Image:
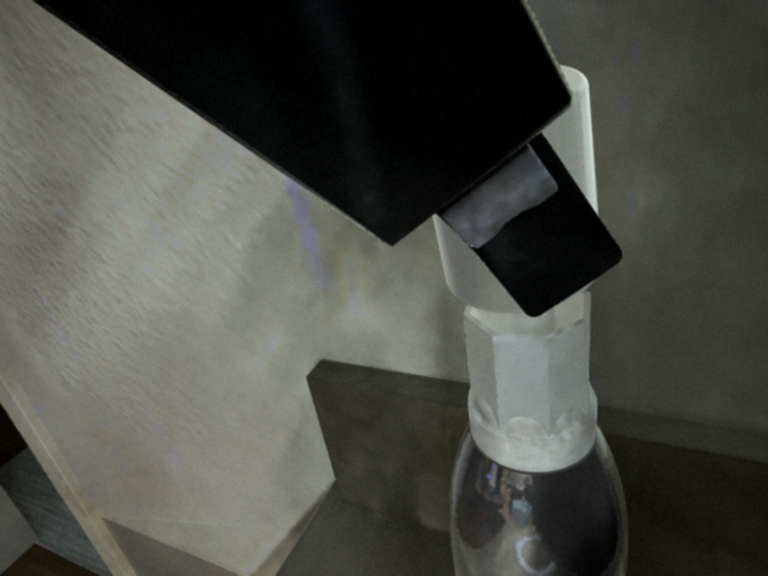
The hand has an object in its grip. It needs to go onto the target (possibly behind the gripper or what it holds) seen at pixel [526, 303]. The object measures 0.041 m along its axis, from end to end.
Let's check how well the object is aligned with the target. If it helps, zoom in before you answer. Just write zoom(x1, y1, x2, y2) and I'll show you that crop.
zoom(400, 180, 630, 410)
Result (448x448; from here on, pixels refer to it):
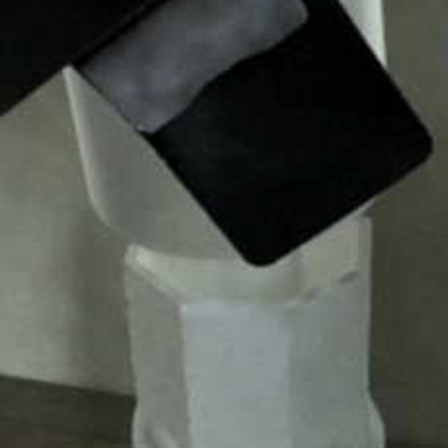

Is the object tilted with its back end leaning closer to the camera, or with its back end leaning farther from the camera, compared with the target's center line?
closer

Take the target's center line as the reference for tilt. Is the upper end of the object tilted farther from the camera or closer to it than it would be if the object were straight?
closer

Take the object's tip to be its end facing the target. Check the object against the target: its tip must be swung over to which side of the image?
Left

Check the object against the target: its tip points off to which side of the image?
Right

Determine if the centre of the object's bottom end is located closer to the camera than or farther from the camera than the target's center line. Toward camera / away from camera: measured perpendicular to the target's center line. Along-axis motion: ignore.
farther

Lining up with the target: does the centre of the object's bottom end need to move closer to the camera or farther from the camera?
closer
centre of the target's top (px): (246, 241)
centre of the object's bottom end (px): (234, 163)
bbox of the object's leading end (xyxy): [90, 83, 391, 259]
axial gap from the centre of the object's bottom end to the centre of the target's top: 7.8 mm
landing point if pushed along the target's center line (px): (236, 218)
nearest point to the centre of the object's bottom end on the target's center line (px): (244, 184)
